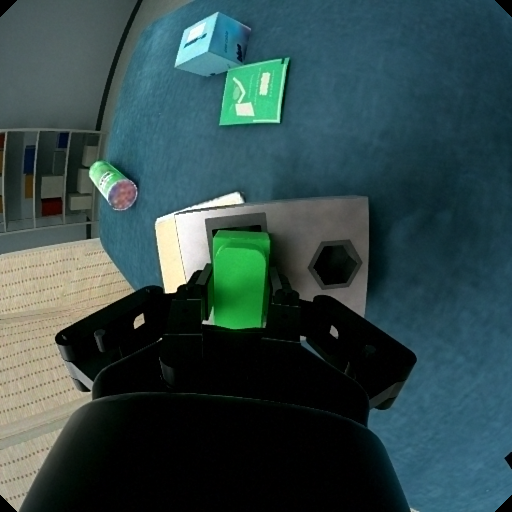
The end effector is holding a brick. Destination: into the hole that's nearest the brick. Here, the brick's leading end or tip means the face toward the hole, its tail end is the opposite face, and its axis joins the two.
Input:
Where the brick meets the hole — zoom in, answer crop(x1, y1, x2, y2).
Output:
crop(150, 180, 330, 360)
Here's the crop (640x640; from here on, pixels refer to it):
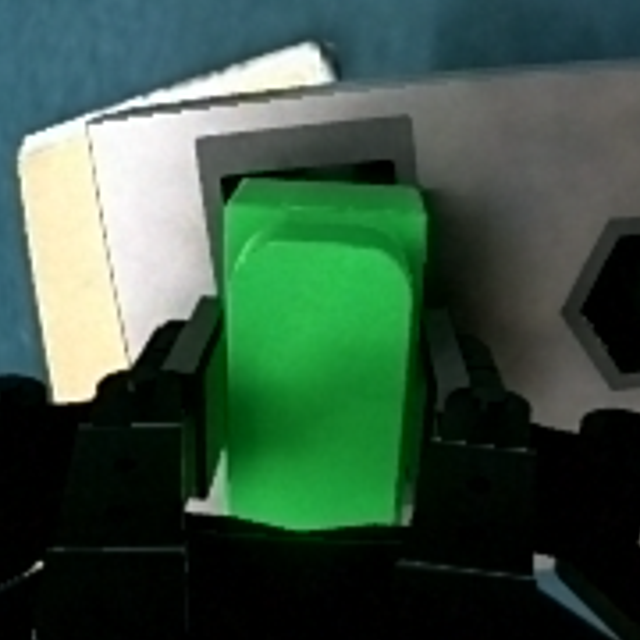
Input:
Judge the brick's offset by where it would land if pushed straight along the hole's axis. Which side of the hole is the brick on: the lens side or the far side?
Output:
the far side
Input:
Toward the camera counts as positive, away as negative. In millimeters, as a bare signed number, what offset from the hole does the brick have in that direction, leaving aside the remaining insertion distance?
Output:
-1.8
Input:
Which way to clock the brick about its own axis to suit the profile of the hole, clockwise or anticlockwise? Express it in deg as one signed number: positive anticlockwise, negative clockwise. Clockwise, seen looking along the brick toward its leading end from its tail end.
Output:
+9
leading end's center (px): (322, 346)
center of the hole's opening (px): (325, 331)
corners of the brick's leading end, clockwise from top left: (242, 177), (418, 187), (393, 493), (239, 485)
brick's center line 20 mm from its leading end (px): (318, 389)
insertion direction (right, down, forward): [0.05, -0.27, 0.96]
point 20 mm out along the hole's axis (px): (313, 371)
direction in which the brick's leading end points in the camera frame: [-0.03, -0.28, 0.96]
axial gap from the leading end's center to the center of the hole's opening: 3.2 mm
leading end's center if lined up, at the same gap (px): (323, 337)
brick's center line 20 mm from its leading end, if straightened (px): (309, 388)
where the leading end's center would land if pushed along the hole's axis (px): (324, 340)
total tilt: 4 deg
